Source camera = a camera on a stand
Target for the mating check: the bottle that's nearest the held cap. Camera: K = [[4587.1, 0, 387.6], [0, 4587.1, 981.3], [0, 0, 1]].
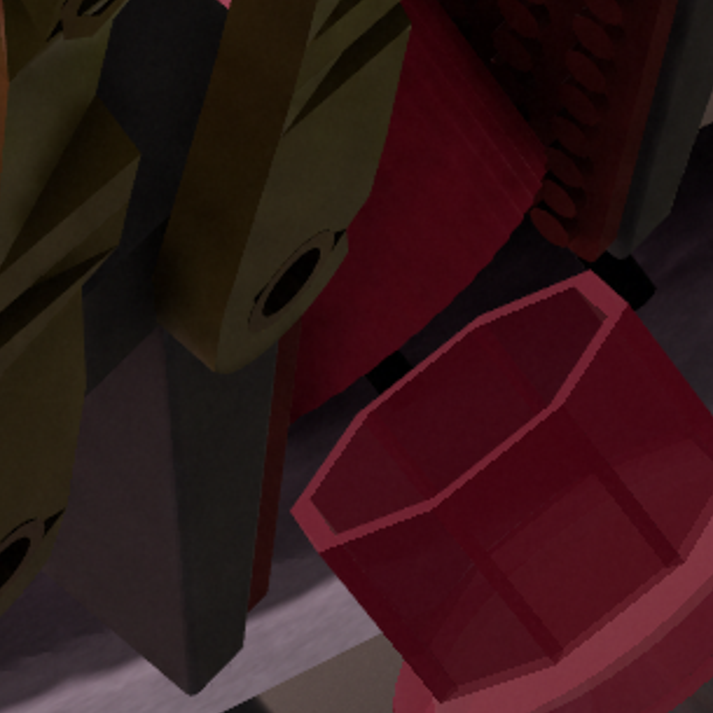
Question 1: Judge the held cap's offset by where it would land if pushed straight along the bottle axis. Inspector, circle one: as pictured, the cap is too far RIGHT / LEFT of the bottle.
Left
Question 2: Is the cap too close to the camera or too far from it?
Too far
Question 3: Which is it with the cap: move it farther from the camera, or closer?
Move it closer to the camera, 3.3 mm.
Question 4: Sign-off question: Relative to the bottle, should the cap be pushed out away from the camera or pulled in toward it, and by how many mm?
In toward the camera, 3.3 mm
